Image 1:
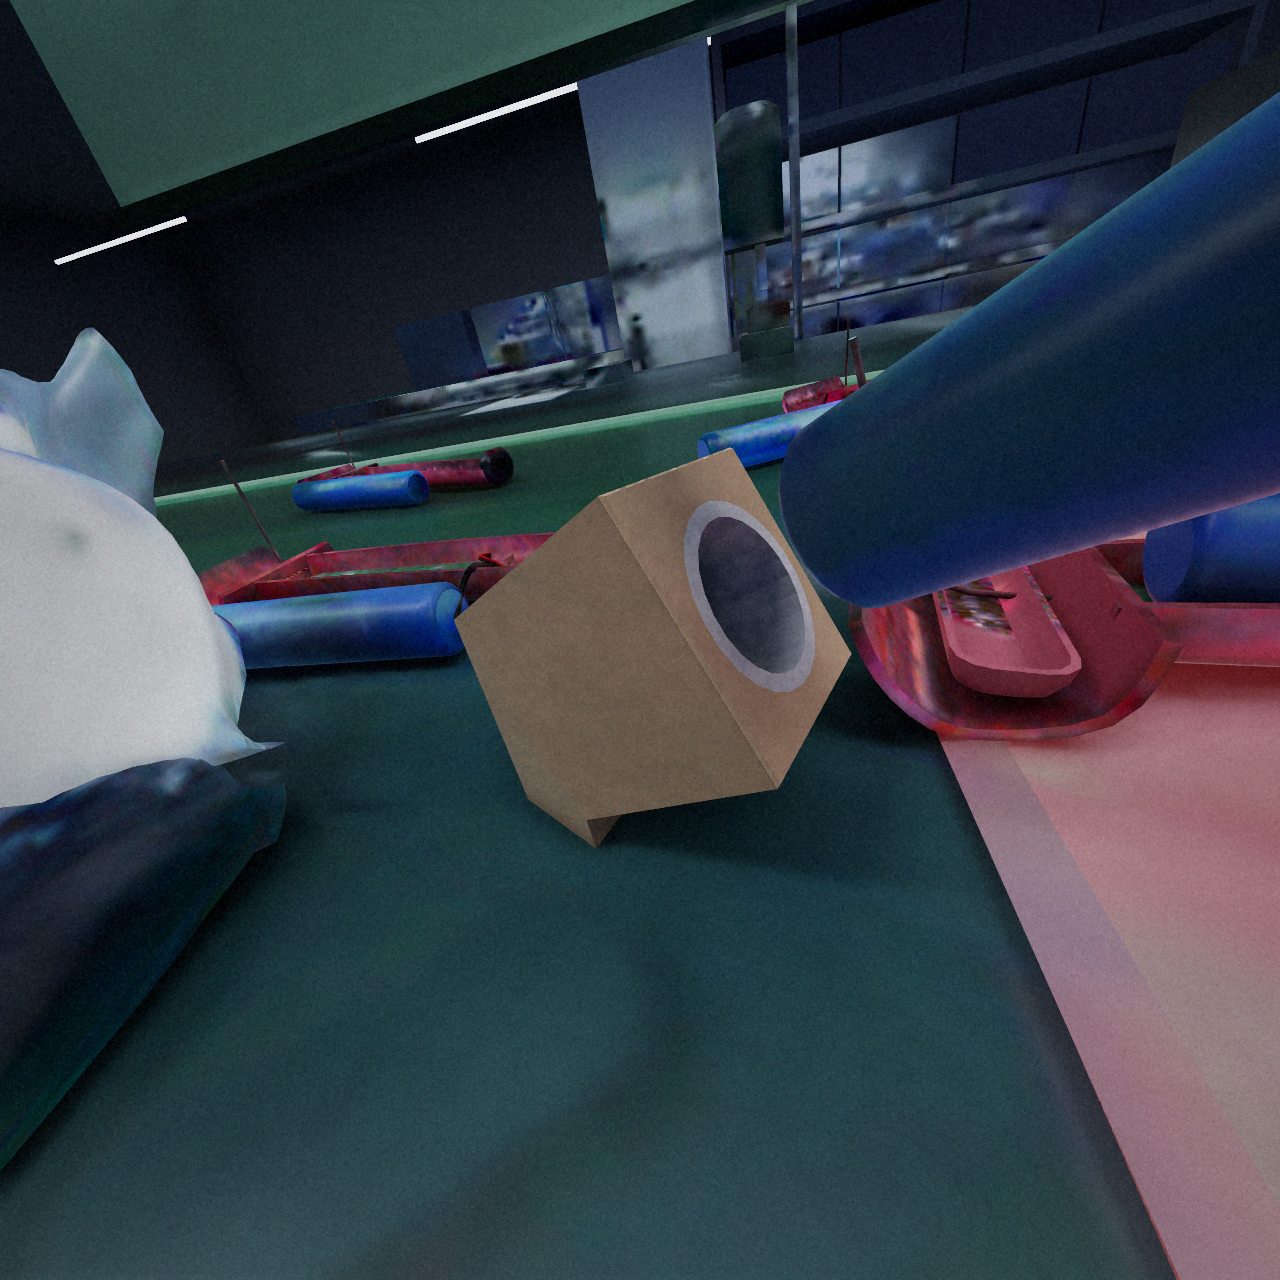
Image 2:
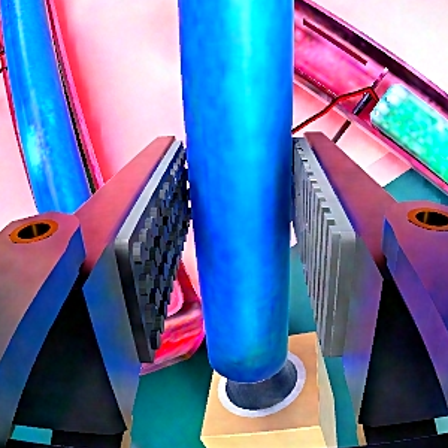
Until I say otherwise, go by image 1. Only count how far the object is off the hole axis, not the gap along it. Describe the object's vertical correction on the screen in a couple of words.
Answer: Move it down
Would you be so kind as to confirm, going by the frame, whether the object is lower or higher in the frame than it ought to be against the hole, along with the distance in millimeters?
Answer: Higher, 4 mm
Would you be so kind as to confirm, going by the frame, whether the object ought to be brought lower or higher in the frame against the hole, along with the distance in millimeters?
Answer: Lower, 4 mm
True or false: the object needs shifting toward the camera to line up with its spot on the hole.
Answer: False
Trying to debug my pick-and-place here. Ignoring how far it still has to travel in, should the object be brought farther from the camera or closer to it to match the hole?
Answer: Farther
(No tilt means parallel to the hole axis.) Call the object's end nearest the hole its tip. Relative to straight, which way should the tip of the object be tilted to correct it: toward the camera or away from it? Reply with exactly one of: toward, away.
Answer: toward
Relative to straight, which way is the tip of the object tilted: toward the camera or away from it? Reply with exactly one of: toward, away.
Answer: away
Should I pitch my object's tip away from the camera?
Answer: No.
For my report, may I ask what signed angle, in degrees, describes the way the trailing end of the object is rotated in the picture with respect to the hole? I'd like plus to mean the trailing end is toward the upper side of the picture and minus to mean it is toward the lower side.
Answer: -3°
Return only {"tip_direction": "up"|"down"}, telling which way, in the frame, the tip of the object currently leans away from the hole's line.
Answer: {"tip_direction": "up"}
